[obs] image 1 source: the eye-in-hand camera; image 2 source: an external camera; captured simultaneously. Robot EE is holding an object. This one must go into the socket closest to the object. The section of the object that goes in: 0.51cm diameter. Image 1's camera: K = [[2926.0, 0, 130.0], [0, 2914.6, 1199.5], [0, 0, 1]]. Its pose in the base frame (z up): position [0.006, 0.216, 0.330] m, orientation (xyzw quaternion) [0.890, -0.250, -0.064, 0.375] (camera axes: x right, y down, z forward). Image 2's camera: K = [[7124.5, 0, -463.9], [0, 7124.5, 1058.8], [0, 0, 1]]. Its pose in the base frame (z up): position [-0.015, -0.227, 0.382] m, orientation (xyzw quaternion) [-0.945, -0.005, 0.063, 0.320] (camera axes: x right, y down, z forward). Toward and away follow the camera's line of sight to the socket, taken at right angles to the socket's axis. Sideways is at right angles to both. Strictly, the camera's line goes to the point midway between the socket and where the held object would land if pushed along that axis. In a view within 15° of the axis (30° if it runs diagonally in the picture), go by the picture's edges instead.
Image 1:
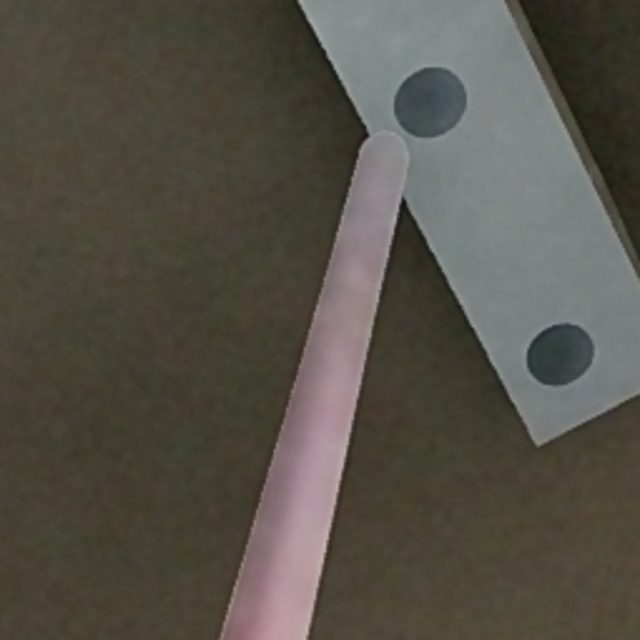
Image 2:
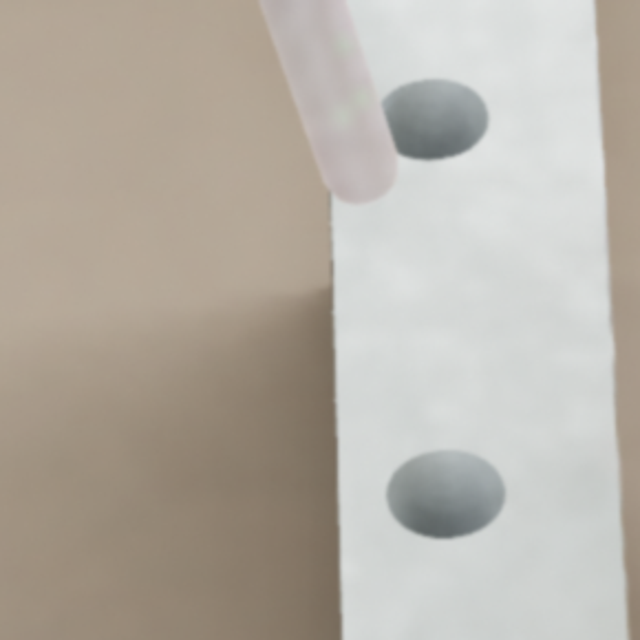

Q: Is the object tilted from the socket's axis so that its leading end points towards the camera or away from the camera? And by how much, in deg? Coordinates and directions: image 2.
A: Towards, 6 deg
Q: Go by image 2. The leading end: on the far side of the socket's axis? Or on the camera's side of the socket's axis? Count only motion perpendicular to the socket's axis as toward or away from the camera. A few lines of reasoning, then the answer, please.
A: Image 2: leading end at (368, 191), socket at (445, 494)
Image 1: leading end at (386, 147), socket at (430, 103)
Let g be the gap along the axis, d the offset away from image 2's camera, and s the offset to the right in image 2
s ≈ -4.3 mm
In image 2 it looks 18.9 mm out along the axis: 0.67 g + 0.75 d + 0.01 s = 18.9
In image 1 it looks 2.3 mm out along the axis: 0.44 g - 0.89 d - 0.12 s = 2.3
Solving: g = 19.6 mm, d = 7.7 mm
Answer: Far side
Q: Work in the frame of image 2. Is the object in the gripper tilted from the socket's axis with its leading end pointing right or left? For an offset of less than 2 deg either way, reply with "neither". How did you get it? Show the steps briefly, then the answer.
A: Leading end at (368, 191)
10 mm back along its center line: (326, 70)
If it were straight, that would be at (364, 76)
The difference has a component of 37.6 px left
At about 16.5 px/mm, that's 37.6 / 16.5 = 2.3 mm
Its tail end leans asin(2.3 / 10) = 13° that way, so its leading end points right
Answer: Right
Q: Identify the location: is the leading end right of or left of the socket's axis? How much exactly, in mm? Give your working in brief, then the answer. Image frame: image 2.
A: Leading end at (368, 191), socket at (445, 494)
Gap along the axis ≈ 19.8 mm
Pushed straight in, it lands at (376, 407)
Its miss has a component of 67.1 px left
Scale that way ≈ 15.77 px/mm
Offset = 67.1 / 15.77 = 4.3 mm
Answer: Left, 4.3 mm
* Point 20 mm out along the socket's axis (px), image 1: (460, 191)
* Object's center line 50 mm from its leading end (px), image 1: (318, 420)
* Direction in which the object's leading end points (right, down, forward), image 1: [0.18, -0.71, 0.68]
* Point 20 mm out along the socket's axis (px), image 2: (440, 276)
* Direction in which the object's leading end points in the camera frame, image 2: [0.33, 0.66, 0.68]
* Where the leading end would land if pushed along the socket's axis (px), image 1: (360, 61)
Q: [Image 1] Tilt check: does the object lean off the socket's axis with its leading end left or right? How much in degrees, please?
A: Right, 14 deg
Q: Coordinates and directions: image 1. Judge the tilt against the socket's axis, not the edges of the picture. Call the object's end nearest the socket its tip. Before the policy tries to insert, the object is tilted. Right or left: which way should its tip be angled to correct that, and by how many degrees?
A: Left, 14 degrees
